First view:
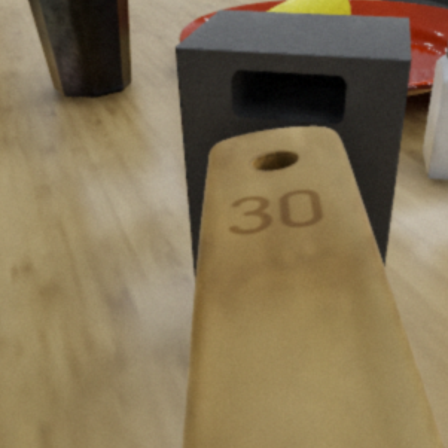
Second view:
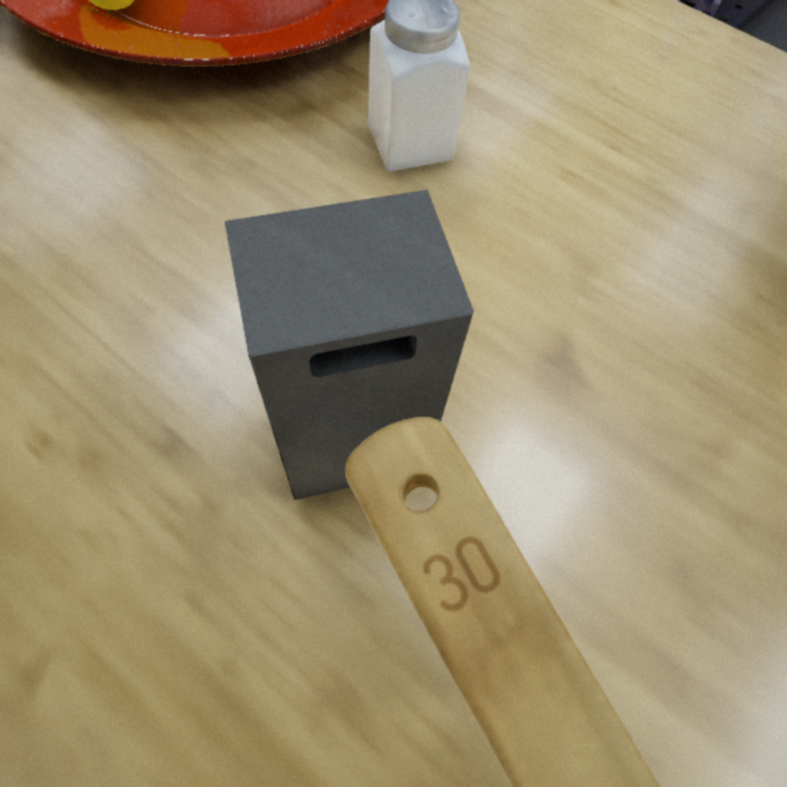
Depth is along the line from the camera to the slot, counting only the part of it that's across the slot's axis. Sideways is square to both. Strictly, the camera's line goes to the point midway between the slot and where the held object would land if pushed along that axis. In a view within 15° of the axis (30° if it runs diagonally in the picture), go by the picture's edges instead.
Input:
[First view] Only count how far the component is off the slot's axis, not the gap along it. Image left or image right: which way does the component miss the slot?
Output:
Image right
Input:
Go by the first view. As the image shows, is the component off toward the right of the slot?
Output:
Yes
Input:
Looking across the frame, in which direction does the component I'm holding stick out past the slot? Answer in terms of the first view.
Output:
To the right.
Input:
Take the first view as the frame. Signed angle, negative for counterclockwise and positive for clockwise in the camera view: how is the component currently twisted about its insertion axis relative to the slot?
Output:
-8°
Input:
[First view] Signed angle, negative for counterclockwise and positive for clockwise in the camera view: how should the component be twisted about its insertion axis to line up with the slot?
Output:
8°
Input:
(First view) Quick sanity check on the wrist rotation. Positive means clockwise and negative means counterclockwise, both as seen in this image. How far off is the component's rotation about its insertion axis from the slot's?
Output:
-8°
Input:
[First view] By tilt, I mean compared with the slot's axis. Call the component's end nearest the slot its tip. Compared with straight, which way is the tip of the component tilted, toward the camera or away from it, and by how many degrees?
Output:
Away from the camera, 6°
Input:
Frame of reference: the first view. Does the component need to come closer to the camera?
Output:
Yes.
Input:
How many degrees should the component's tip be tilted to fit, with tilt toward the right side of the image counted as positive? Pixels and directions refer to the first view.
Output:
11°
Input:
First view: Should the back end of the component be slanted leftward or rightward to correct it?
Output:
It should be slanted leftward.
